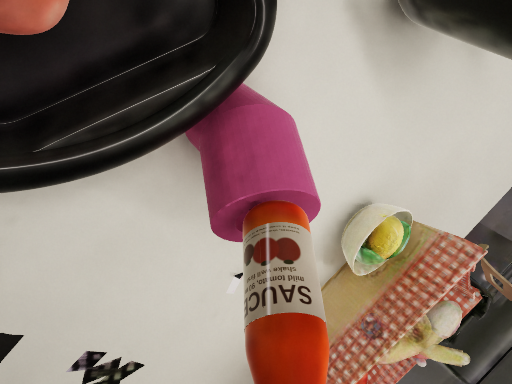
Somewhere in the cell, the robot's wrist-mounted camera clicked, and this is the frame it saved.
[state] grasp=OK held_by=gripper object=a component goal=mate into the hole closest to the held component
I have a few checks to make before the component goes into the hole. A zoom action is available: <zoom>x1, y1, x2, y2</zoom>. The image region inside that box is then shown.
<zoom>160, 90, 440, 370</zoom>
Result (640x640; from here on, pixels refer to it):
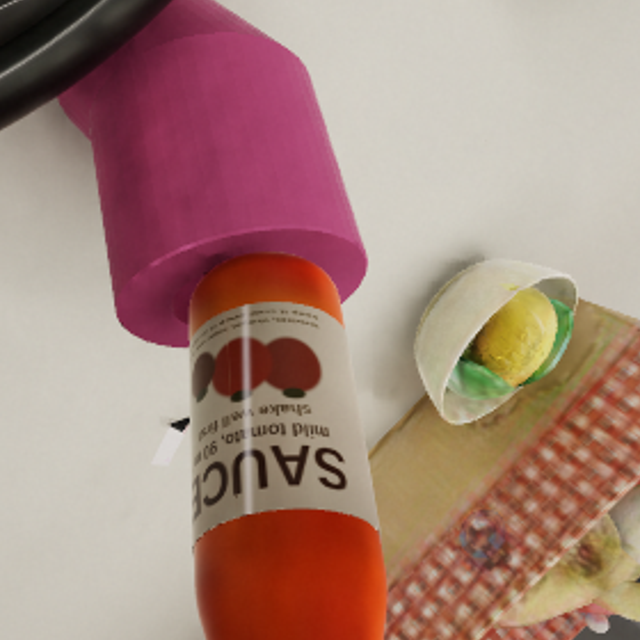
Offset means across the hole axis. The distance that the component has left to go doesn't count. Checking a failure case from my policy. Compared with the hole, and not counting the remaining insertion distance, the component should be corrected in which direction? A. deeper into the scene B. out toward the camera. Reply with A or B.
A
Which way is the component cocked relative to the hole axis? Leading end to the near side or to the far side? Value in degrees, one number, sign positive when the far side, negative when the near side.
13
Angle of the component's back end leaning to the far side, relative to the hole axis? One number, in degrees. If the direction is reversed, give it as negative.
-13
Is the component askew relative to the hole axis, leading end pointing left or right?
Right
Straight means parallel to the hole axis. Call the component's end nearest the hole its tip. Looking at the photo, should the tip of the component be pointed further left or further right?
It should be pointed further left.
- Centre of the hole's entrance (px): (243, 295)
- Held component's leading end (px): (262, 287)
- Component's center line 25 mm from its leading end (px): (272, 398)
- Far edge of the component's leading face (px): (268, 323)
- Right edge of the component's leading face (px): (325, 278)
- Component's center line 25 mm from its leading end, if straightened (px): (291, 408)
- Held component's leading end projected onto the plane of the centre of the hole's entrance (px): (258, 269)
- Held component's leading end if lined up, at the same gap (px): (247, 312)
